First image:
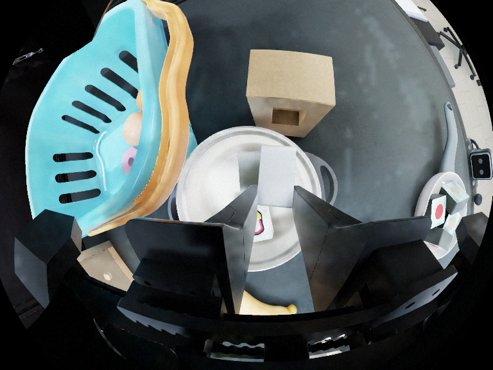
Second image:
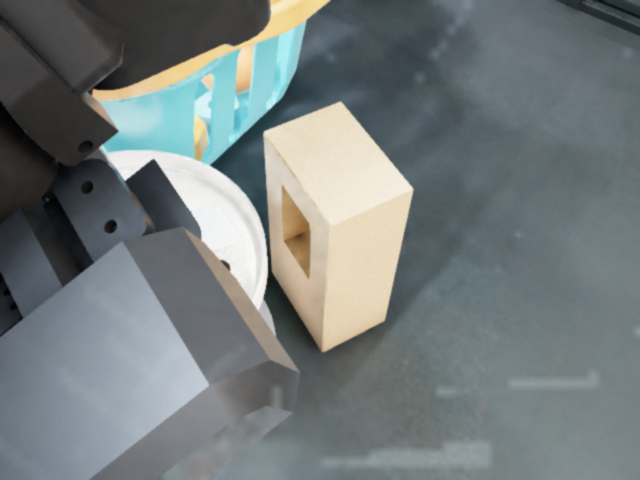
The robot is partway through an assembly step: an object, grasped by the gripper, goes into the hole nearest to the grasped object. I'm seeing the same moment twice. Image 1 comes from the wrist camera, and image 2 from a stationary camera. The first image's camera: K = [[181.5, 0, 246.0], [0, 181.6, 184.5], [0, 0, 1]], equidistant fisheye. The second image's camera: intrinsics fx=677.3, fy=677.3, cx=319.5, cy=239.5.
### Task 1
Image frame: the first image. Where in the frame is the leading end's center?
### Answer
(280, 151)

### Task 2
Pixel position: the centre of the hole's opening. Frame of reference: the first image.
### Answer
(287, 117)

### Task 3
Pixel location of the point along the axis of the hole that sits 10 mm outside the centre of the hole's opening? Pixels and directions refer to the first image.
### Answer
(286, 131)

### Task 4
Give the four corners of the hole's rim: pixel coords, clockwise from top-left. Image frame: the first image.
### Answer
(271, 107), (308, 110), (299, 125), (271, 123)

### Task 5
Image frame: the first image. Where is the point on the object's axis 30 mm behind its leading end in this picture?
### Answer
(276, 195)

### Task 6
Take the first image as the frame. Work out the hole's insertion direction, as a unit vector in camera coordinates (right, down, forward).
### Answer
[0.08, -0.99, -0.08]

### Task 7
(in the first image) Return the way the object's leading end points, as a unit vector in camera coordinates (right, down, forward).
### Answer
[0.09, -1.00, 0.03]

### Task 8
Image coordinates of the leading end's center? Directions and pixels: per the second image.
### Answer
(233, 252)

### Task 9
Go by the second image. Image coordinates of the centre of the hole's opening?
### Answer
(295, 233)

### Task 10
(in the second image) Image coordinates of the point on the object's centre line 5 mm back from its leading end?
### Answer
(221, 257)

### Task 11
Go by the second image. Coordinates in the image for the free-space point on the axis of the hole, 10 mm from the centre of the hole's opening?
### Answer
(273, 243)

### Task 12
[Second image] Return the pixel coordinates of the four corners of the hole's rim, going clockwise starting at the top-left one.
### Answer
(281, 182), (311, 226), (309, 281), (283, 240)

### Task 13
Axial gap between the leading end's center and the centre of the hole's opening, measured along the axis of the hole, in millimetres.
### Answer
25.0 mm

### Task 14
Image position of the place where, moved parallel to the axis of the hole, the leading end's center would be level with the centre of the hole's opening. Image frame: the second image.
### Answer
(291, 227)

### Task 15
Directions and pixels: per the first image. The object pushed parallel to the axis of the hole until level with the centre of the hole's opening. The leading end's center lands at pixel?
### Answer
(282, 117)

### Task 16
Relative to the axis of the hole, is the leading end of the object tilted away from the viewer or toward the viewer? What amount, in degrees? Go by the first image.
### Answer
Away, 6 degrees

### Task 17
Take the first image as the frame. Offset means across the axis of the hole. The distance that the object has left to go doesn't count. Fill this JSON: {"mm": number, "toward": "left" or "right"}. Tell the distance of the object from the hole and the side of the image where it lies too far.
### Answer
{"mm": 3.8, "toward": "left"}

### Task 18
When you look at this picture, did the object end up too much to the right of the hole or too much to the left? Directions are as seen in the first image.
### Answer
left

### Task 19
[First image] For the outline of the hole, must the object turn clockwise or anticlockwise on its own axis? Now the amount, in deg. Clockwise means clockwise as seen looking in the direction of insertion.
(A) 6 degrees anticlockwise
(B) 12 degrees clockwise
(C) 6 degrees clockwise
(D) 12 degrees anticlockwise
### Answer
C
